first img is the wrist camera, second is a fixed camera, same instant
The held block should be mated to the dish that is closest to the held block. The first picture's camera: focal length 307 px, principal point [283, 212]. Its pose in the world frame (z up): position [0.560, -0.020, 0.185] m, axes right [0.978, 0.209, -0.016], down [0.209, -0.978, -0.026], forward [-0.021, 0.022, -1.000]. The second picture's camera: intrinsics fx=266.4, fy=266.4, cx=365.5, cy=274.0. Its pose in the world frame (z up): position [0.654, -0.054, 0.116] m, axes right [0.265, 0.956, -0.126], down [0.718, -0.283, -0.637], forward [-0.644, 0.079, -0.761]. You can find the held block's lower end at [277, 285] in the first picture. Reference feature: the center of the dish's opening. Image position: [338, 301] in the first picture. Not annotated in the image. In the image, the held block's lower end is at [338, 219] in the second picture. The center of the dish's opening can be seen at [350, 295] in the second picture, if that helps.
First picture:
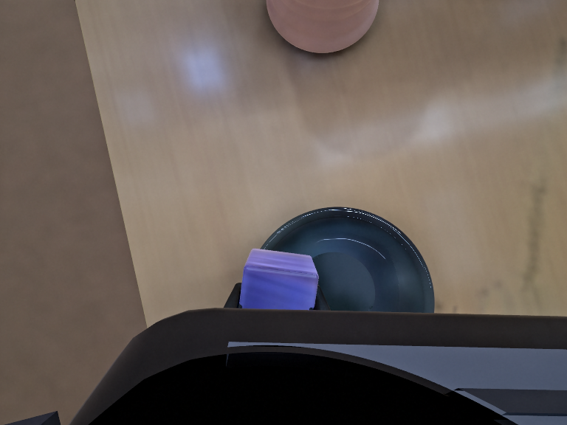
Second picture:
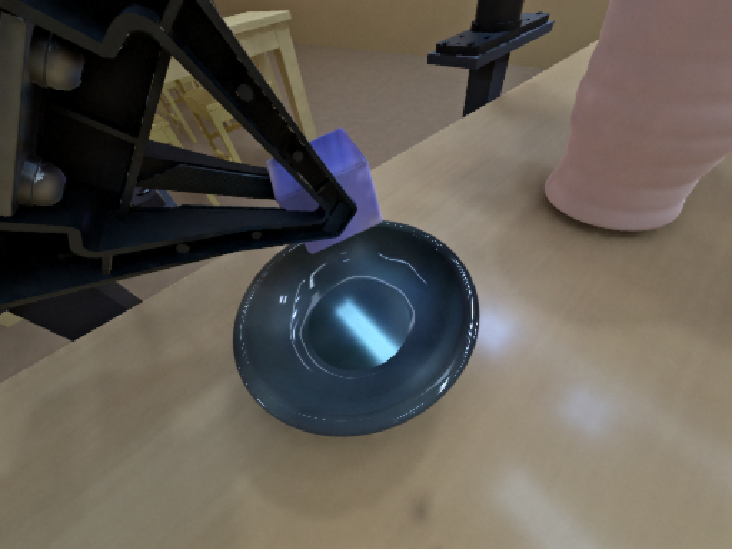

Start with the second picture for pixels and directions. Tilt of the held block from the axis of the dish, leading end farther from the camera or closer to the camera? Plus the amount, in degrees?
Farther, 3.1 degrees
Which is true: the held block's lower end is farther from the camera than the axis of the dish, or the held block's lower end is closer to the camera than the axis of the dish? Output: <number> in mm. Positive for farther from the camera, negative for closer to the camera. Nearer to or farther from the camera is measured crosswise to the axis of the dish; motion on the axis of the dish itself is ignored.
31.2
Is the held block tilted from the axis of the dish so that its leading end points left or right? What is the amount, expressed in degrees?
Right, 7.4 degrees
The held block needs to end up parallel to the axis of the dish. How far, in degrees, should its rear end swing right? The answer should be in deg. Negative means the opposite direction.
7.4
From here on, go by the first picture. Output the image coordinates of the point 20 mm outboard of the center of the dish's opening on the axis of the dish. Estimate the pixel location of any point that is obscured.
[346, 314]
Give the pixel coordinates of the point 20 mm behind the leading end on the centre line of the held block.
[276, 303]
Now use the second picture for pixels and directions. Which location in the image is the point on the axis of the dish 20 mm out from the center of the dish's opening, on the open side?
[340, 260]
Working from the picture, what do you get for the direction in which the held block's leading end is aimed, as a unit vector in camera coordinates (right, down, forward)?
[0.24, 0.56, 0.80]
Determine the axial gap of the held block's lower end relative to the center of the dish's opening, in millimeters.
12.3 mm
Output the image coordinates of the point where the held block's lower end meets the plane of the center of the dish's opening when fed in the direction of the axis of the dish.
[343, 240]
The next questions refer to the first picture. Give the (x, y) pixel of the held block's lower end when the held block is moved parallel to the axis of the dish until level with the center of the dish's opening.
[278, 279]
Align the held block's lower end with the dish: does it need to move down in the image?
Yes
